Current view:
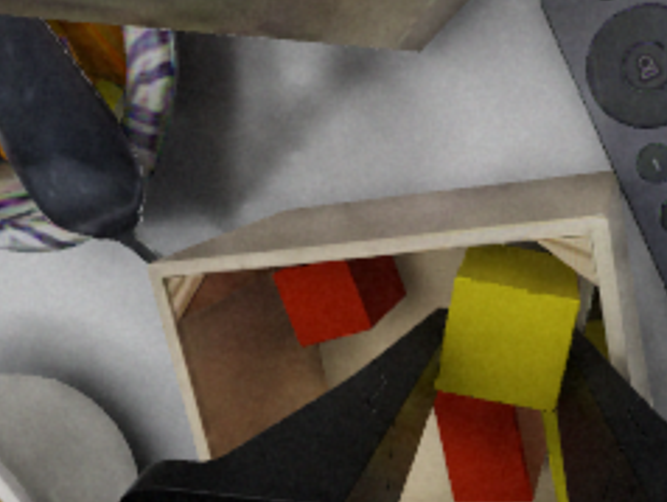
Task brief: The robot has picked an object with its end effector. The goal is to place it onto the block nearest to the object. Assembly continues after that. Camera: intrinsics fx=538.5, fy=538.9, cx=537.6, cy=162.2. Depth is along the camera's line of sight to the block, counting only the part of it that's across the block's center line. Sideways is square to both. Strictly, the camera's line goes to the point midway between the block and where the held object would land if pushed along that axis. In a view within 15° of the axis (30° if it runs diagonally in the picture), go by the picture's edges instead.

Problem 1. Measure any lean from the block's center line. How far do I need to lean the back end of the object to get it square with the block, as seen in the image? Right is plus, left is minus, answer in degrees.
-9°
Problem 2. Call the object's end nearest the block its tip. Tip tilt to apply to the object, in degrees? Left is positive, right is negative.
-9°
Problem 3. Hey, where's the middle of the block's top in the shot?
[543, 290]
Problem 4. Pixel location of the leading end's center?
[513, 296]
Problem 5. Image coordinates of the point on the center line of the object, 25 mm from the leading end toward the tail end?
[506, 342]
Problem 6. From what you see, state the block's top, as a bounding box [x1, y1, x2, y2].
[488, 234, 601, 346]
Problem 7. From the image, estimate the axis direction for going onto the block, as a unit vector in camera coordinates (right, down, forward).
[0.18, -0.16, 0.97]
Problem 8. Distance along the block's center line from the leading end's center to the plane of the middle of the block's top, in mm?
13.0 mm
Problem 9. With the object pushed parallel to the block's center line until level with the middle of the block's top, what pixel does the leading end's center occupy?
[522, 279]
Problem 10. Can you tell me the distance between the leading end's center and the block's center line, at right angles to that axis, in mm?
7.1 mm
